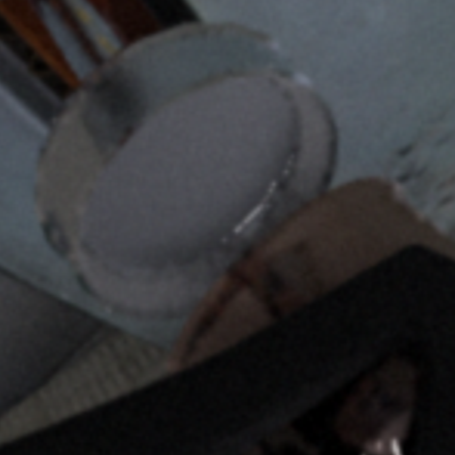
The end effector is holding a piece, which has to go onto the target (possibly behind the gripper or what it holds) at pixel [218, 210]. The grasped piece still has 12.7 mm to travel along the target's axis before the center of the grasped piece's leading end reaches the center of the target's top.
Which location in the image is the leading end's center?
(295, 301)
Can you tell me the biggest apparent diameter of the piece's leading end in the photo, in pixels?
311 px
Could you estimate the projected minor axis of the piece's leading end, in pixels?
117 px
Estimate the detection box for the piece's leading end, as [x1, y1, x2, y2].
[165, 176, 405, 407]
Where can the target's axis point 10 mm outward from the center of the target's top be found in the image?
(251, 249)
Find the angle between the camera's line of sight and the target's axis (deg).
52°
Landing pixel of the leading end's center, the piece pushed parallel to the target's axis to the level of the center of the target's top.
(255, 255)
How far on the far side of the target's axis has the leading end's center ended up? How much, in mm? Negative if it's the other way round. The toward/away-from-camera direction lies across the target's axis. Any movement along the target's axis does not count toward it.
17.6
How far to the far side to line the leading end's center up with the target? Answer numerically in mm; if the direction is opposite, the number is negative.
-17.6
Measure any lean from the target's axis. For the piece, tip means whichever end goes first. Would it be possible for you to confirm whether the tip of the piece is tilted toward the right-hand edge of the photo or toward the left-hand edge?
It is tilted toward the left-hand edge.
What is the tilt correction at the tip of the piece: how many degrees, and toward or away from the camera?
7° away from the camera
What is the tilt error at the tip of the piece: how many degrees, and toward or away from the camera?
7° toward the camera
